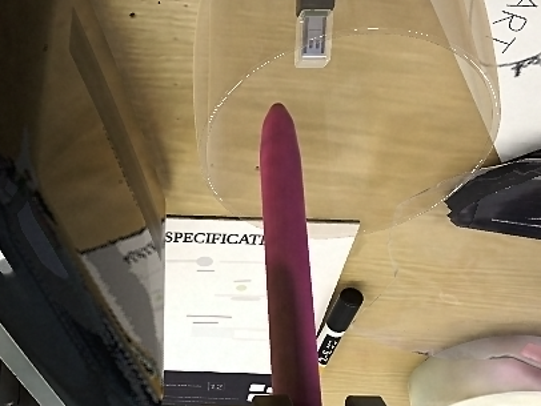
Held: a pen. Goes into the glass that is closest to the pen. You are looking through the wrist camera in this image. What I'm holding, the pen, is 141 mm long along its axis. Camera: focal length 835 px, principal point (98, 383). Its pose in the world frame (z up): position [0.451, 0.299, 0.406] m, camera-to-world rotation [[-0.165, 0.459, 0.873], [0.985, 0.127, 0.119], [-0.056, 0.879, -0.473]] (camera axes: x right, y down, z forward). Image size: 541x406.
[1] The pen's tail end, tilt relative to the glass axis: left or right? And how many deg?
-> right, 0.2°
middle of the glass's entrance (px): (343, 149)
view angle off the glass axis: 47.1°

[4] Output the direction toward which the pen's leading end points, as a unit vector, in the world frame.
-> [-0.02, -0.02, -1.00]

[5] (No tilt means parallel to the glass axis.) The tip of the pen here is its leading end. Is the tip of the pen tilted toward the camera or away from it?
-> toward

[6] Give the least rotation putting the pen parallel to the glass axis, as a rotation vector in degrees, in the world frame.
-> [1, -1, 0]
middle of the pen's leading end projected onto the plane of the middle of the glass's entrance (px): (277, 104)
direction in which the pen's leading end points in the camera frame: [0.04, -0.89, 0.45]

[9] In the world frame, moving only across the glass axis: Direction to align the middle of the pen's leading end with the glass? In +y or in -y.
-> +y
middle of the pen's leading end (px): (277, 104)

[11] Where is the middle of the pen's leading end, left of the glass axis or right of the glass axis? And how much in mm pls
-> left, 15.8 mm

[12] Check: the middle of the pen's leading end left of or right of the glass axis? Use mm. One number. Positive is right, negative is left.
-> -15.8
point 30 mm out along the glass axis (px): (353, 237)
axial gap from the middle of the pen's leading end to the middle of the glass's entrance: 0.2 mm
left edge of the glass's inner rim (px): (207, 170)

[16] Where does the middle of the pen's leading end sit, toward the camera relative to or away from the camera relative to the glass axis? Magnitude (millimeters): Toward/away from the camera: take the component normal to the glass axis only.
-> toward, 20.3 mm

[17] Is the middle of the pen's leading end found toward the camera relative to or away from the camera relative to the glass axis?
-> toward
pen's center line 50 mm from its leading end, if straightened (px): (287, 262)
